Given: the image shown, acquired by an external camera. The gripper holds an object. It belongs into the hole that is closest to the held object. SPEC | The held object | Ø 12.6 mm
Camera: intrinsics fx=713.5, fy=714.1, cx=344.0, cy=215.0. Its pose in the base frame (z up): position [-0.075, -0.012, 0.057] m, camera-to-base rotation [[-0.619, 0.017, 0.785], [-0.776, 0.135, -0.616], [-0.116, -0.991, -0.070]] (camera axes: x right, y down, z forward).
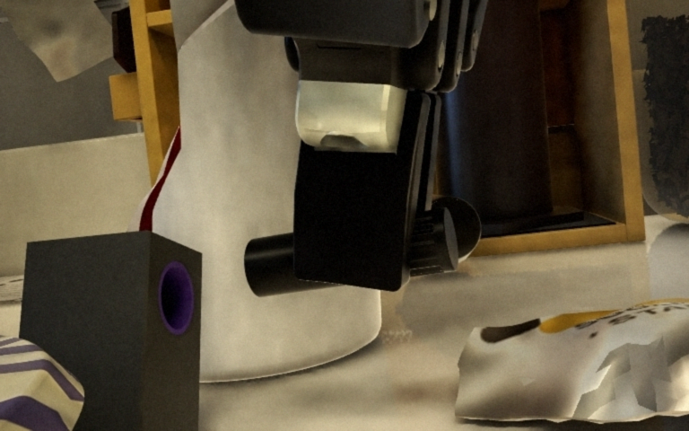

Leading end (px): (257, 268)
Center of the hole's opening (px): (177, 297)
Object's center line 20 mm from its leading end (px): (345, 254)
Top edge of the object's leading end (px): (253, 238)
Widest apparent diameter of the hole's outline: 63 px
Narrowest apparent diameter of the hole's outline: 30 px
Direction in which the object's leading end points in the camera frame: [-0.94, 0.16, 0.30]
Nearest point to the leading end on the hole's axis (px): (248, 292)
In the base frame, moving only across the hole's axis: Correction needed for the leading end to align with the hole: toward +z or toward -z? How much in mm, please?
4.0 mm -z
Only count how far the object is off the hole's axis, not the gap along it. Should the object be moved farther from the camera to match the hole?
No
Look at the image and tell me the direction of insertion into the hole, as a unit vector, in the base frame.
[0.79, 0.61, 0.00]
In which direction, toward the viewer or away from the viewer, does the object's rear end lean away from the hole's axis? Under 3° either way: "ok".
Toward
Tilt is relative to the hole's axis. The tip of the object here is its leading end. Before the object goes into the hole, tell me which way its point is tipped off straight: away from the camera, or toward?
Away
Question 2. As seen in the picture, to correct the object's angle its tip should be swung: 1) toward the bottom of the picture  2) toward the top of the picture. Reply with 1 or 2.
2
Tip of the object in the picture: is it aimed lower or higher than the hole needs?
lower
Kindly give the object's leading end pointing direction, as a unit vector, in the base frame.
[0.82, 0.56, -0.07]
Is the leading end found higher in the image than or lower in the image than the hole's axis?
Higher
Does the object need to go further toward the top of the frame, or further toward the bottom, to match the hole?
Further toward the bottom
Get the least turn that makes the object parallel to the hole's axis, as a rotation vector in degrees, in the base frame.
[2, -3, 3]
